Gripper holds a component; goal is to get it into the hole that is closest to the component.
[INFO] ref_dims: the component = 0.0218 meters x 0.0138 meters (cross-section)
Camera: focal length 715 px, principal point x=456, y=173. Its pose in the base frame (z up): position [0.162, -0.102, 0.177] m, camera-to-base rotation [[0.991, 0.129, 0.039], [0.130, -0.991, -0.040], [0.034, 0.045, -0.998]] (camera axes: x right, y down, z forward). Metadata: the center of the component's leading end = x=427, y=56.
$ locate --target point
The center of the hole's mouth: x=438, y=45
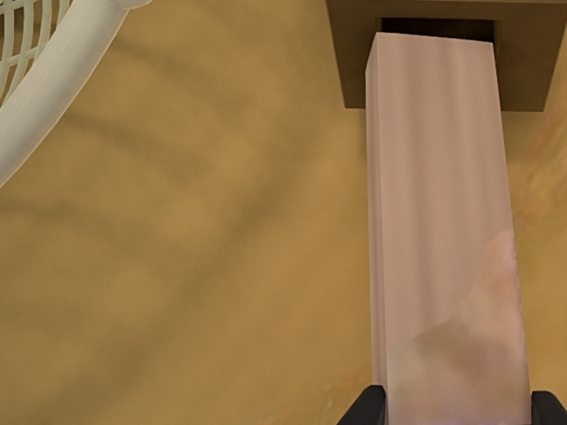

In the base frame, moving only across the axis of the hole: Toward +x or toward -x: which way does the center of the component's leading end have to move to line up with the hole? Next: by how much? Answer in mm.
1.9 mm +x
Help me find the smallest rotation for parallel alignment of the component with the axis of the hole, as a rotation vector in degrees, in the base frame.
[-4, -3, -3]
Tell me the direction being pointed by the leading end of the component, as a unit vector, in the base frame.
[-0.17, 0.88, -0.44]
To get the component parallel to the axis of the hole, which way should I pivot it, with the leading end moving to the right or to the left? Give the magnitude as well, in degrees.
4° right
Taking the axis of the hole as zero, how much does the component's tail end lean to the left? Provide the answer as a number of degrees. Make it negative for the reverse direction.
-4
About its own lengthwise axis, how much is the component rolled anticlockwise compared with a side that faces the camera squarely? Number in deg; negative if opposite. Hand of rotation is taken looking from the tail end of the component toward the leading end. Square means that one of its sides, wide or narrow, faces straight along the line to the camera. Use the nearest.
-15
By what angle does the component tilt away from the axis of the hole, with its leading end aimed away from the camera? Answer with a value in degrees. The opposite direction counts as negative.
-4
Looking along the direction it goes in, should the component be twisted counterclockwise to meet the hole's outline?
Yes.
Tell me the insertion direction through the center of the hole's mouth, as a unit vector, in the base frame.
[-0.10, 0.86, -0.51]
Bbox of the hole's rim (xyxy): [373, 16, 503, 70]
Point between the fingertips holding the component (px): x=458, y=419
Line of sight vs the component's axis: 57°
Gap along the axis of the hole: 2.7 mm
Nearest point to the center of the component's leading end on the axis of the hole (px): x=437, y=56
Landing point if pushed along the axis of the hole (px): x=427, y=45
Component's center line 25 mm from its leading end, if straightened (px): x=425, y=175
